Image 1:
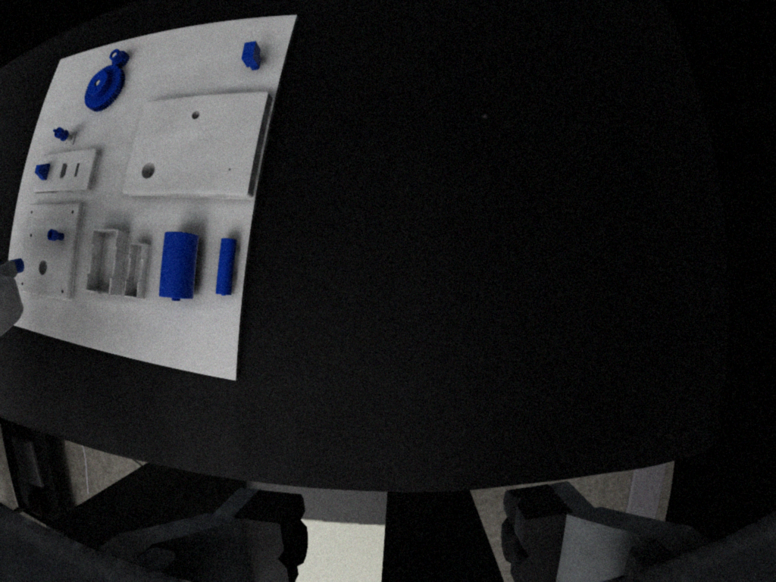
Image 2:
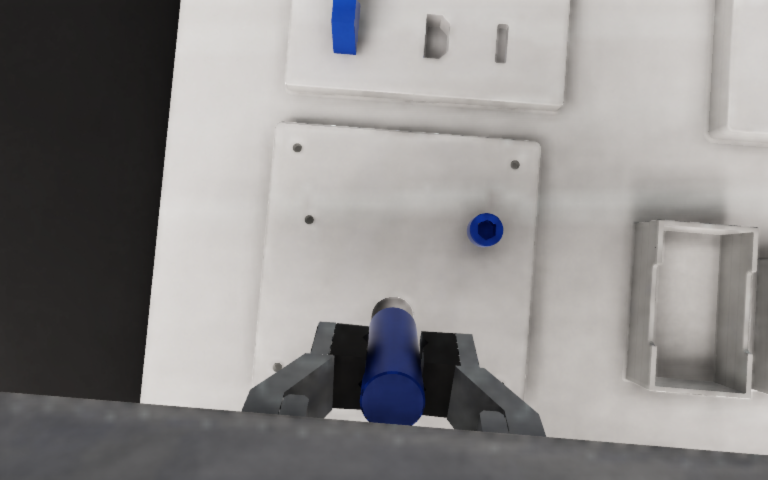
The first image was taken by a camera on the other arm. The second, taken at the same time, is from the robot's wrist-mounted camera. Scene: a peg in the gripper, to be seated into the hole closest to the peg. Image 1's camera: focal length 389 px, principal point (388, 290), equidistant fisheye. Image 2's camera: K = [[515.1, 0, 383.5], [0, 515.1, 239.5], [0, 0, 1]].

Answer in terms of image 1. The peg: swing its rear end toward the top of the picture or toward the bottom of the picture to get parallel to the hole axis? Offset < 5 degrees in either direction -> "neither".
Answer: up
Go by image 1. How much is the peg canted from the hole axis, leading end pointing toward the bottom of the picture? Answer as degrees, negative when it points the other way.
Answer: -14
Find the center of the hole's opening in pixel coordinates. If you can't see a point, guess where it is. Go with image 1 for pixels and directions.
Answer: (42, 267)
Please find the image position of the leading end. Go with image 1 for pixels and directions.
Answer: (20, 265)
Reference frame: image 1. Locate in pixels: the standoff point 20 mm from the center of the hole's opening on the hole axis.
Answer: (30, 266)
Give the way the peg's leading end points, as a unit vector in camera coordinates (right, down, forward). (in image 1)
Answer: [0.04, -0.21, 0.98]
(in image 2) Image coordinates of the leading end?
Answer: (392, 329)
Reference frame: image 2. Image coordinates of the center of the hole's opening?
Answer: (392, 318)
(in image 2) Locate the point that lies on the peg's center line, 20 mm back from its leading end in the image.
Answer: (392, 353)
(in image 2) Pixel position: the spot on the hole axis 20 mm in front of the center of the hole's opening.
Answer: (393, 323)
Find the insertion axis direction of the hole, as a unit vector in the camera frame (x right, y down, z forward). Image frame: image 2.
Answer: [0.01, 0.05, 1.00]
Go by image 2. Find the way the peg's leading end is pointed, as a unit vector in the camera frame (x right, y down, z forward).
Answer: [0.02, -0.19, 0.98]
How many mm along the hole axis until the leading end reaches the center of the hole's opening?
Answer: 36 mm
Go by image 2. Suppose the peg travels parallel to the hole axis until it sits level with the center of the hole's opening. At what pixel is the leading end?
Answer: (392, 318)
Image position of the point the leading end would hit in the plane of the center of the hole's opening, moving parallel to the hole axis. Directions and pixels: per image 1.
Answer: (42, 267)
